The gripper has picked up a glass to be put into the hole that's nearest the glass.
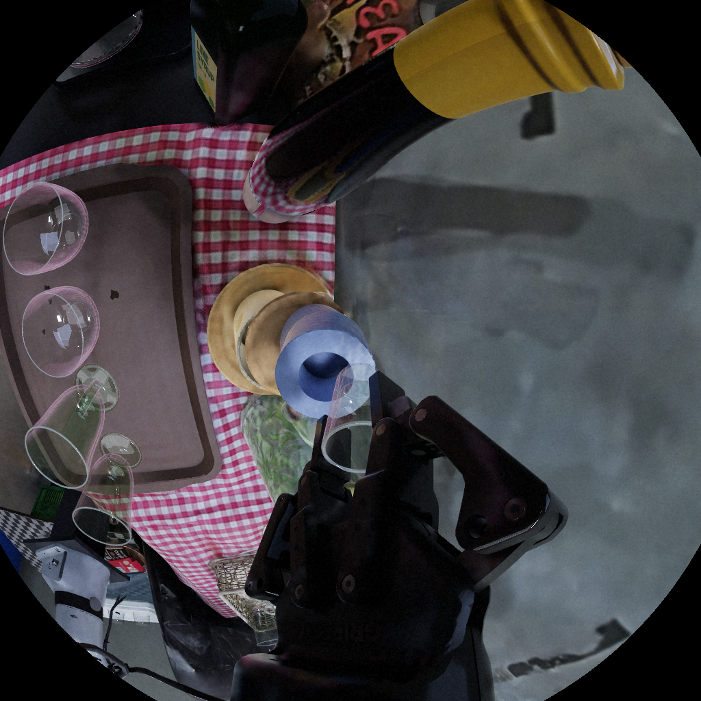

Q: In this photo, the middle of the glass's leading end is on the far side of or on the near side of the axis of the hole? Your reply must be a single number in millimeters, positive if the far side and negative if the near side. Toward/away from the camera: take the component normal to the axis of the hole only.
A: +3

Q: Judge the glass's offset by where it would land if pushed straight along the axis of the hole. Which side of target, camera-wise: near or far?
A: Far.

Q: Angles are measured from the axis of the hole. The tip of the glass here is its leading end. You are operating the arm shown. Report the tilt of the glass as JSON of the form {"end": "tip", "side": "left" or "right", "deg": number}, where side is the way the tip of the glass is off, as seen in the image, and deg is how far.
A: {"end": "tip", "side": "right", "deg": 6.7}

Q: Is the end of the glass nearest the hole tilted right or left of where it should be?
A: right

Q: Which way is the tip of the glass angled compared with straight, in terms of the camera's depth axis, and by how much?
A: Toward the camera, 7.5°

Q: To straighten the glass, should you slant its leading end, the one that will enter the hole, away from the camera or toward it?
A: away

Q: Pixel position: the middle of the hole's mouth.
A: (325, 377)

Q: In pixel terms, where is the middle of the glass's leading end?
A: (360, 381)

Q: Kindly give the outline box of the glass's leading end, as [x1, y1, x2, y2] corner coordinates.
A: [336, 361, 383, 399]

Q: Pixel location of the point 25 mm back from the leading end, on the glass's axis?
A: (360, 408)

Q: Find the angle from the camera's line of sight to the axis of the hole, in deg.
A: 27.4°
